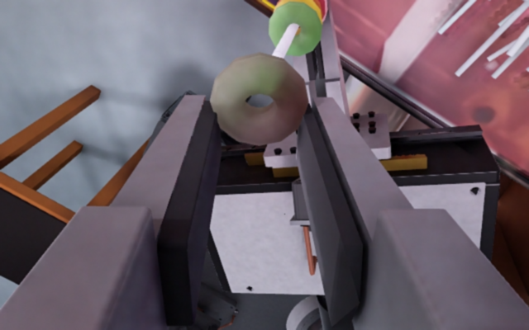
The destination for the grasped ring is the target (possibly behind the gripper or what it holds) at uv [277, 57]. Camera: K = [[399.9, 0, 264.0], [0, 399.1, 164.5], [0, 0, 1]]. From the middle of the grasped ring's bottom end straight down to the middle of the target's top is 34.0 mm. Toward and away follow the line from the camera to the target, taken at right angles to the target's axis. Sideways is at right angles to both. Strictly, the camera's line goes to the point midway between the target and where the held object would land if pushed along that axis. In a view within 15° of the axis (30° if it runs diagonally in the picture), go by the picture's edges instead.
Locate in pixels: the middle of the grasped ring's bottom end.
(259, 90)

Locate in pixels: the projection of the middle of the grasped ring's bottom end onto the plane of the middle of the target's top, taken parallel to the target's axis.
(287, 41)

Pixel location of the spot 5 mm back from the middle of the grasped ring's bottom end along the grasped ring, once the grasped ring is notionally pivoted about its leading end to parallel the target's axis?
(253, 100)

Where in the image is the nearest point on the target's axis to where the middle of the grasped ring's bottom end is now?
(246, 110)

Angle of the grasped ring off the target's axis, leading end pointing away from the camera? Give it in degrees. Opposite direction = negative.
-2

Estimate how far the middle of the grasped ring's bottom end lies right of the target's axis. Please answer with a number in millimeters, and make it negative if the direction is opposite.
0.3

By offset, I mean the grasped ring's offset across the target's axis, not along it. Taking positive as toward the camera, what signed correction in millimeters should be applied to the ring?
-5.2 mm

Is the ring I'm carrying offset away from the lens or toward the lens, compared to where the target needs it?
It's offset toward the lens.

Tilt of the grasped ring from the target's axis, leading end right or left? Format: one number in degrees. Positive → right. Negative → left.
-15

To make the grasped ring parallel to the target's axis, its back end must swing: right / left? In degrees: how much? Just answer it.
Left, 15°
